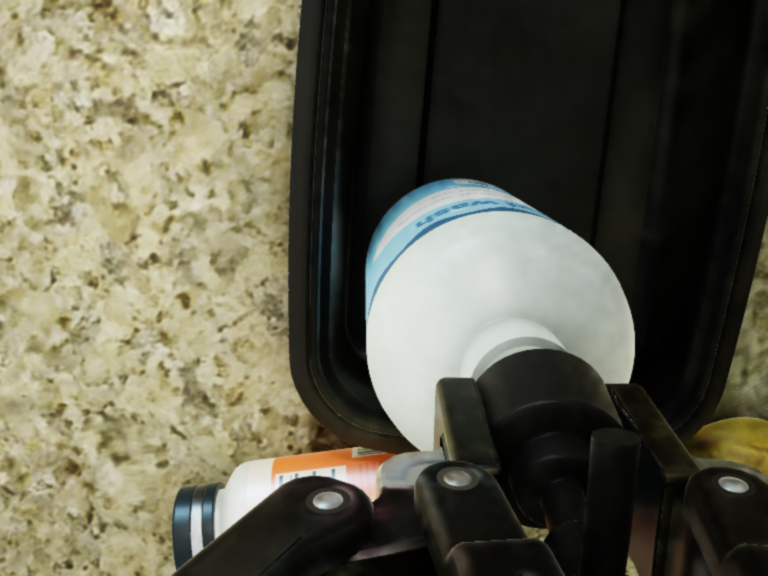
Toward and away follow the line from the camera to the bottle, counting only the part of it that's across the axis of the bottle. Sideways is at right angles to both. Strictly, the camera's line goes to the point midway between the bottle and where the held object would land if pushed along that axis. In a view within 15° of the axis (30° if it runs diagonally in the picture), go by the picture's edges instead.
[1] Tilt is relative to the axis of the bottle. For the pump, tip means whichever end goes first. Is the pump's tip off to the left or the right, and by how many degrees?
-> The right, 8°
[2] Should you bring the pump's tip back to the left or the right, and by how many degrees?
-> The left, 8°
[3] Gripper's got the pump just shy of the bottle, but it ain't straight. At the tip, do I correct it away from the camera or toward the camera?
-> Away
